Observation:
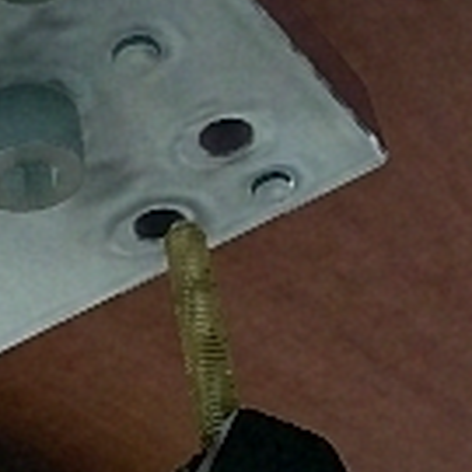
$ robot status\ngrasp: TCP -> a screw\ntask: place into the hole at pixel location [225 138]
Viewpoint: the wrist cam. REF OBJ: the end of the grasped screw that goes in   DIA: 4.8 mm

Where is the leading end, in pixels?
(183, 229)

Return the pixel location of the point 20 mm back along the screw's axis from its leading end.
(212, 382)

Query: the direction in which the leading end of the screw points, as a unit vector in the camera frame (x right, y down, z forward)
[-0.20, -0.72, 0.67]

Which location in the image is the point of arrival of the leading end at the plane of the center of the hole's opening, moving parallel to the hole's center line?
(170, 161)

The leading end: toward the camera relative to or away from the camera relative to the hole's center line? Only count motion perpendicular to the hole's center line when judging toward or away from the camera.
Away

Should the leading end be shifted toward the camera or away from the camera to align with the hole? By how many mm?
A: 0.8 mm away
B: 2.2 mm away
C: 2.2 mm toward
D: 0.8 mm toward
C

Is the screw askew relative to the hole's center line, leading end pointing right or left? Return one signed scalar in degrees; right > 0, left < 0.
0
